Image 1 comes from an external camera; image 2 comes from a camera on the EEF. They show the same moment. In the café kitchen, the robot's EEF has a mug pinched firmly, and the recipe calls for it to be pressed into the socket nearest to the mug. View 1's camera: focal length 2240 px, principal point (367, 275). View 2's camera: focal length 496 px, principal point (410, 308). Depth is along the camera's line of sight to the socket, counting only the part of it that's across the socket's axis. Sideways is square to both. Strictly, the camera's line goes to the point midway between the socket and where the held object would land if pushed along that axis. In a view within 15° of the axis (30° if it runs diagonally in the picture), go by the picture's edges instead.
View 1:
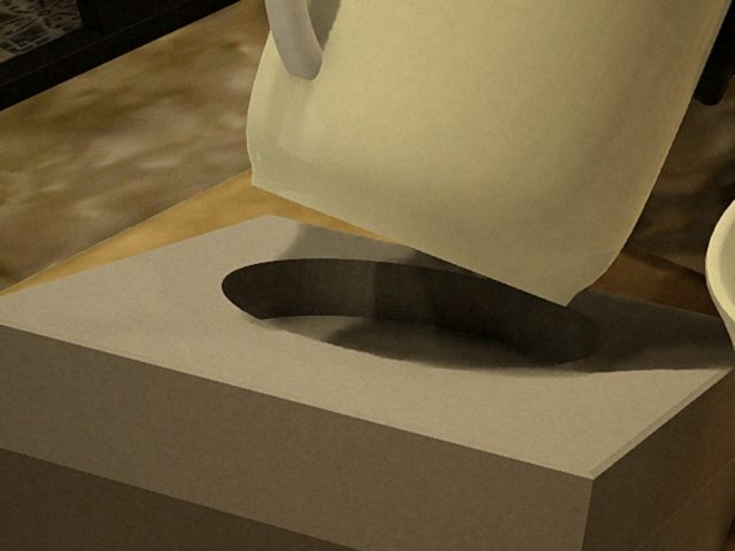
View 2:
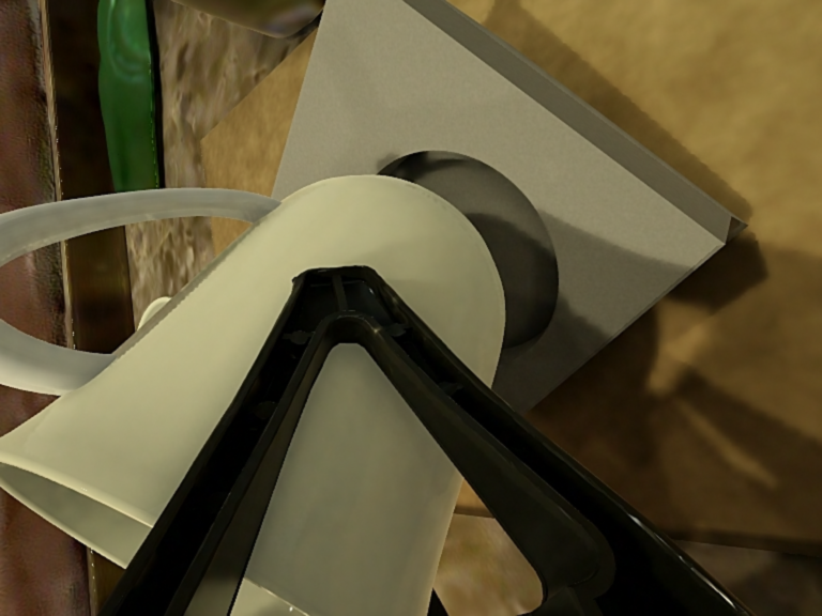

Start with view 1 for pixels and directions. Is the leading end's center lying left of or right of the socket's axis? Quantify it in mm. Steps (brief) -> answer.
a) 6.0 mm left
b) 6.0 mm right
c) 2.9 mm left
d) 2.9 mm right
Leading end at (408, 245), socket at (414, 308)
Gap along the axis ≈ 14.5 mm
Pushed straight in, it lands at (397, 318)
Its miss has a component of 14.9 px left
Scale that way ≈ 5.17 px/mm
Offset = 14.9 / 5.17 = 2.9 mm
Answer: c
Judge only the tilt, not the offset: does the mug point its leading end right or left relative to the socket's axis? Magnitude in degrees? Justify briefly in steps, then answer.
Leading end at (408, 245)
30 mm back along its center line: (465, 98)
If it were straight, that would be at (431, 90)
The difference has a component of 35.6 px right
At about 5.32 px/mm, that's 35.6 / 5.32 = 6.7 mm
Its tail end leans asin(6.7 / 30) = 13° that way, so its leading end points left
Answer: Left, 13°
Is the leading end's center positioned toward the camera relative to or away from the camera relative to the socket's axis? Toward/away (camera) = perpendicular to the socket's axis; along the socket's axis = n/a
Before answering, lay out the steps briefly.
View 1: leading end at (408, 245), socket at (414, 308)
View 2: leading end at (396, 267), socket at (444, 268)
Let g be the gap along the axis, d the offset away from view 1's camera, and s the offset to the right in view 1
s ≈ -2.9 mm
In view 1 it looks 11.7 mm out along the axis: 0.97 g + 0.24 d = 11.7
In view 2 it looks -9.5 mm across the axis (down is positive): 0.82 d + 0.58 s = -9.5
Solving: g = 14.4 mm, d = -9.5 mm
Answer: Toward
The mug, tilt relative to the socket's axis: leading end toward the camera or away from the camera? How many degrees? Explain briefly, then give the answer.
If it were straight, the mug would be seen about 78° from end-on
It's seen about 90° from end-on
Its tail end leans 90 - 78 = 12° away from the camera, so its leading end points toward the camera
Answer: Toward, 12°
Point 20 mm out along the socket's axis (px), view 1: (428, 209)
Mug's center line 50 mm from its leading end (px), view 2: (318, 393)
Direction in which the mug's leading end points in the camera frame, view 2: [0.37, -0.68, 0.64]
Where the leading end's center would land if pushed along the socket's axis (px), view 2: (420, 250)
